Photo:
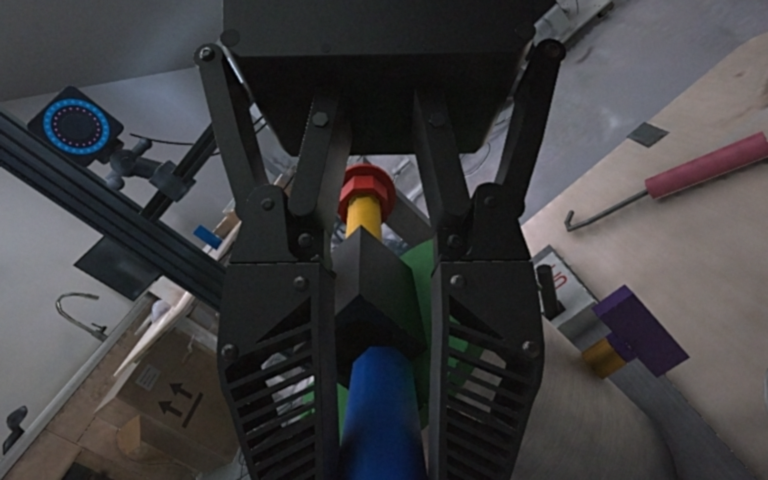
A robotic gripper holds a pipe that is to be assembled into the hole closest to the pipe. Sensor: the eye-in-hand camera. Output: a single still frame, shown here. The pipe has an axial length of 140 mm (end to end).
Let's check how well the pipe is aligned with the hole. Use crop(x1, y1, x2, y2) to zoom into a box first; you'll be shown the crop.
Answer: crop(260, 250, 490, 480)
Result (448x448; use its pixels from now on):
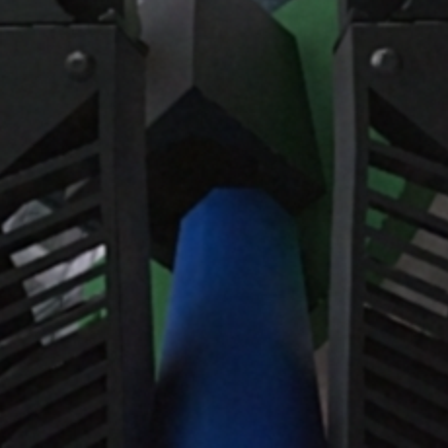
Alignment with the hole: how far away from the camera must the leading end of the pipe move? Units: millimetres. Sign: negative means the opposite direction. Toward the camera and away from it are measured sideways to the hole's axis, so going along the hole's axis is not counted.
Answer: -4.5
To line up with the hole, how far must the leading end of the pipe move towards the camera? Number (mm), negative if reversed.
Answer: 4.5
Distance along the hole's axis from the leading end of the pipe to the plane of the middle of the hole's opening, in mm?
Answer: 7.1 mm
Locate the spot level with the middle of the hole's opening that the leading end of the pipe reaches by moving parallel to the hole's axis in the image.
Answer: (237, 213)
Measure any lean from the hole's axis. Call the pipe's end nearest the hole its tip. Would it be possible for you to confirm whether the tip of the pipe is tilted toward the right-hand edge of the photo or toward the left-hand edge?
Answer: It is tilted toward the right-hand edge.
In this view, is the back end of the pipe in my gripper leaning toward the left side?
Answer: Yes
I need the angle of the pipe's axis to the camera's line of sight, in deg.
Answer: 26.9 degrees
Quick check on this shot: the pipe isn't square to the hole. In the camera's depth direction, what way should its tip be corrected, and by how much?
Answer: Toward the camera, 16.1°
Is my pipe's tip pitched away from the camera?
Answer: Yes.
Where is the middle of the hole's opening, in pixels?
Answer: (196, 196)
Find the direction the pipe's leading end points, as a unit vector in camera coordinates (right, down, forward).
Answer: [0.00, -0.16, 0.99]
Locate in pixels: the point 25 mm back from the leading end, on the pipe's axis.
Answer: (237, 308)
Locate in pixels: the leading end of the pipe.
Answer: (238, 237)
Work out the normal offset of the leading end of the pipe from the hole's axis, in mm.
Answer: 9.4 mm
